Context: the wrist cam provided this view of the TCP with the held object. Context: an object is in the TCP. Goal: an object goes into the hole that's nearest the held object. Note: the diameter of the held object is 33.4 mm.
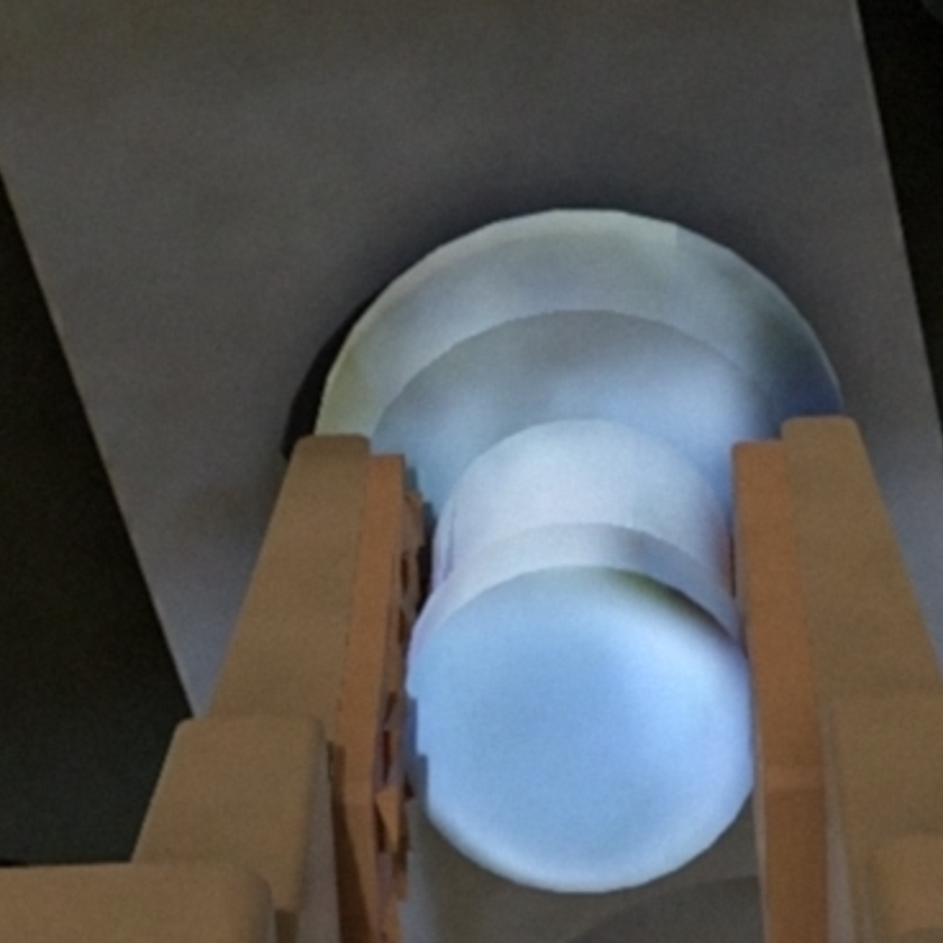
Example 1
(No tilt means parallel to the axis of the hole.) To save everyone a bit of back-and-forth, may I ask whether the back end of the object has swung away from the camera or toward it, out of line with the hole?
Toward
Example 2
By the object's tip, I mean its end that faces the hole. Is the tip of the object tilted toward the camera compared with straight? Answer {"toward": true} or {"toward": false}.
{"toward": false}
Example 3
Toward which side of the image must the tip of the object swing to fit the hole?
Left
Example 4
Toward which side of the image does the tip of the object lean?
Right
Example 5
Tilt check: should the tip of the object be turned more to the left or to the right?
left
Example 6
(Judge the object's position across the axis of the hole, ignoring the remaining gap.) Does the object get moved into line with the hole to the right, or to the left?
left
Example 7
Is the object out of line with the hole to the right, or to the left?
right
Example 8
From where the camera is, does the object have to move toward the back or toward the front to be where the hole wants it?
back
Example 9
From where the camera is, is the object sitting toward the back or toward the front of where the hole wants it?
front
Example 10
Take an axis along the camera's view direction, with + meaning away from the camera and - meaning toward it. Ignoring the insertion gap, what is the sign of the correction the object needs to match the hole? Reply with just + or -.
+
